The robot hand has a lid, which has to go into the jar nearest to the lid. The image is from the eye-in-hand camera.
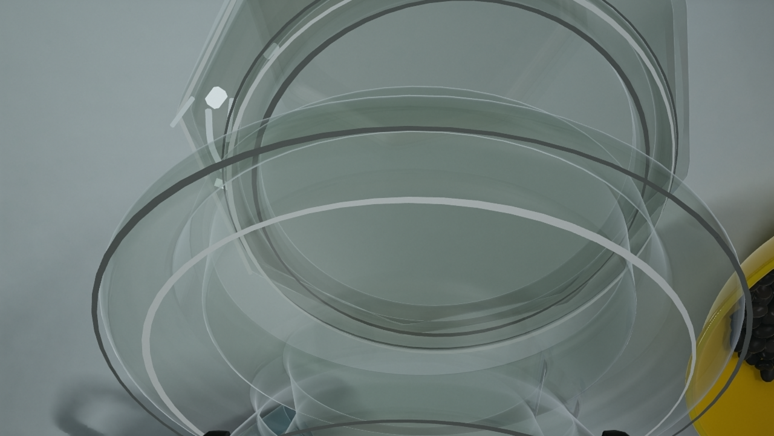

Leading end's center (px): (417, 261)
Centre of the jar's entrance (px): (452, 192)
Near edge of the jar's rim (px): (429, 1)
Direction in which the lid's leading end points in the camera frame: [0.04, -0.73, 0.68]
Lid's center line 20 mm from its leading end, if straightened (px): (425, 342)
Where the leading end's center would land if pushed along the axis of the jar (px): (408, 167)
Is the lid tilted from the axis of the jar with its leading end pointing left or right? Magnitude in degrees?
5° right
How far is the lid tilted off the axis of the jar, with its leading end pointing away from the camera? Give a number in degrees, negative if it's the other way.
-12
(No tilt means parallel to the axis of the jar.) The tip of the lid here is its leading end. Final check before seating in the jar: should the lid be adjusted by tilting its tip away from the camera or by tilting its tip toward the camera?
It should be adjusted by tilting its tip 12° away from the camera.
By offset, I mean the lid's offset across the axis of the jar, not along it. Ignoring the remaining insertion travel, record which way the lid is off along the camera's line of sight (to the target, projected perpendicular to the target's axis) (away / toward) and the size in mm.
Toward, 7 mm
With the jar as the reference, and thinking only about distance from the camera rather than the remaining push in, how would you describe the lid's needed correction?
Further from the camera
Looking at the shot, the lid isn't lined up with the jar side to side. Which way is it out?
Left
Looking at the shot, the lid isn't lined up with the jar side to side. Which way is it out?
Left
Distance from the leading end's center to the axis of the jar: 11 mm
